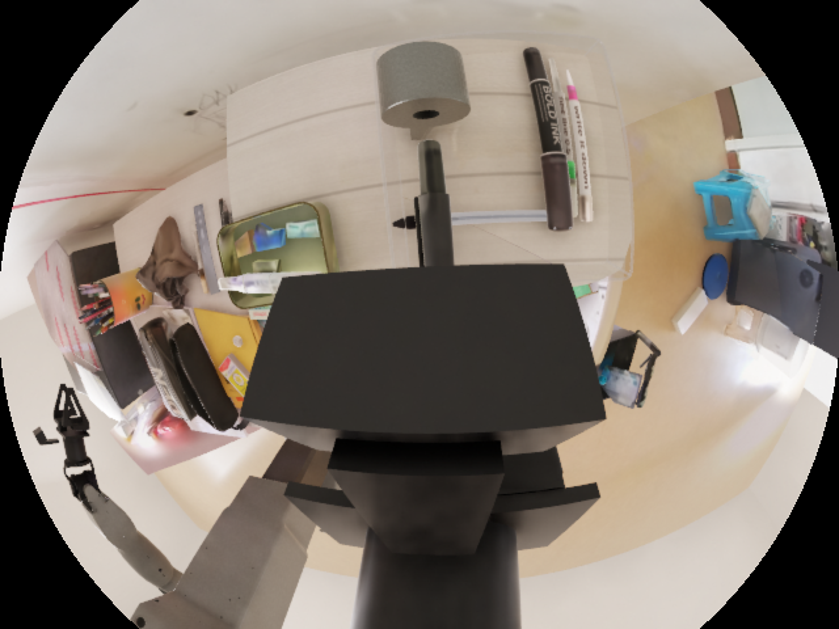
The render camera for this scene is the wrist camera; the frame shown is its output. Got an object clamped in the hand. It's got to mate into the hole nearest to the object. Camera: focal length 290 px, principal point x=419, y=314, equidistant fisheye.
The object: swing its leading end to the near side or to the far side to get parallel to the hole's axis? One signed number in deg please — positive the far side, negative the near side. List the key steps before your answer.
If it were straight, the object would be seen about 75° from end-on
It's seen about 68° from end-on
Its back end leans 75 - 68 = 7° to the near side, so its leading end points to the far side
So: -7
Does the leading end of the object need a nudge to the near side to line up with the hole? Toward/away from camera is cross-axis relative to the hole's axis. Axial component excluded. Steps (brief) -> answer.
Leading end at x=428, y=142, hole at x=426, y=114
Gap along the axis ≈ 14.3 mm
Pushed straight in, it lands at x=425, y=119
Its miss has a component of 4.2 px to the far side
Scale that way ≈ 0.59 px/mm
Offset = 4.2 / 0.59 = 7.1 mm
So: yes
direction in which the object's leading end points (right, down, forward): [-0.08, -0.97, -0.21]
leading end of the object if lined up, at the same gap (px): x=428, y=138
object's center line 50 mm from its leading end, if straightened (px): x=437, y=228
